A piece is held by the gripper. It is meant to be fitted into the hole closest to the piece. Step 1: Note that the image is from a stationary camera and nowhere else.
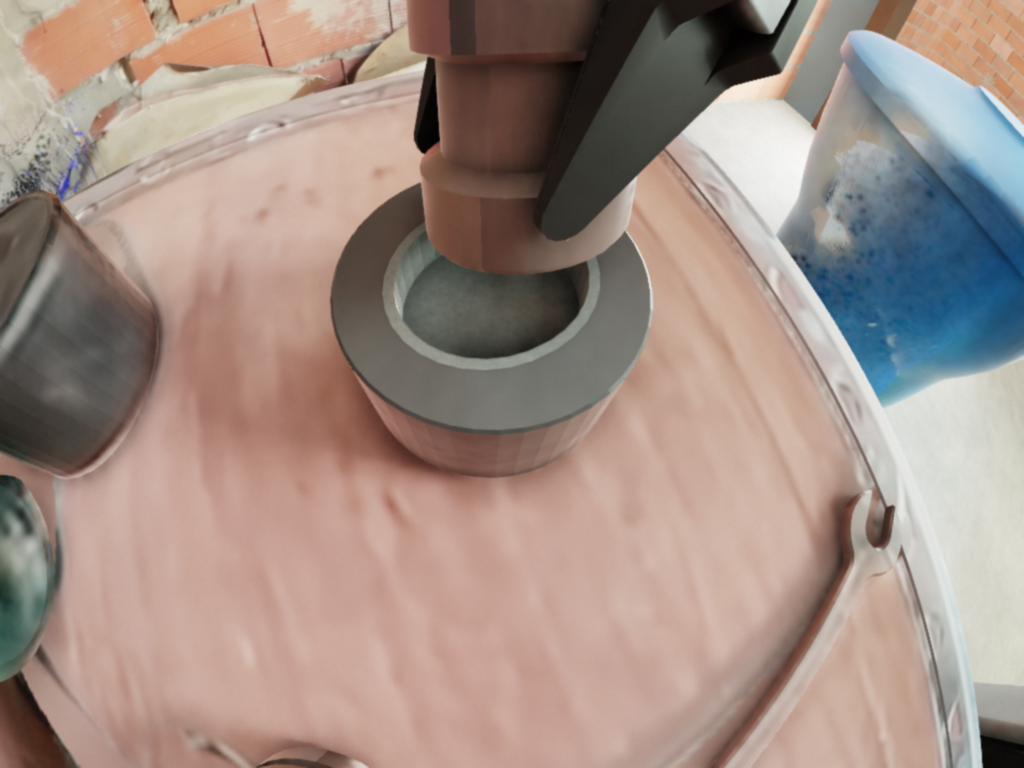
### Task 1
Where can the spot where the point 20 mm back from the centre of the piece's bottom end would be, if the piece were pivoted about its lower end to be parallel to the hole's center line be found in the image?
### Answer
(540, 121)
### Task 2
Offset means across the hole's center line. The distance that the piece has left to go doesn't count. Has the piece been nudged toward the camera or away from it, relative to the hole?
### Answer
Away from it
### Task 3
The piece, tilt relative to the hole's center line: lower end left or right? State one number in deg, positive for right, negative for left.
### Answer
7.7
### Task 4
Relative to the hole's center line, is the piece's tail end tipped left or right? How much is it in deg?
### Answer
left, 7.7°
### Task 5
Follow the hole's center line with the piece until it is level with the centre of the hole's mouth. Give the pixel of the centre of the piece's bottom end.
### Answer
(523, 257)
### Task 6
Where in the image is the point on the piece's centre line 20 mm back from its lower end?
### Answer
(522, 106)
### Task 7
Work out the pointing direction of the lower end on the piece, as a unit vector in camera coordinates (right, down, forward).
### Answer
[0.06, 0.63, 0.78]
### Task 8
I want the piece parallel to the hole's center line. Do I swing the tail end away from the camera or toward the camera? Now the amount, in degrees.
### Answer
toward, 14.9°
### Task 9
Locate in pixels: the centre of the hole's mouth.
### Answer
(492, 273)
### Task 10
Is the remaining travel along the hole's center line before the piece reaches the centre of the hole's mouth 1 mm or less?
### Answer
no
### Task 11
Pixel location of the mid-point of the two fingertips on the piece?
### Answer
(482, 190)
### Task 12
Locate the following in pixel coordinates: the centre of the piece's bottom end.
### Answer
(528, 218)
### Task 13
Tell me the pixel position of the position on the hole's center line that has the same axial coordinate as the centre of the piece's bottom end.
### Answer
(494, 234)
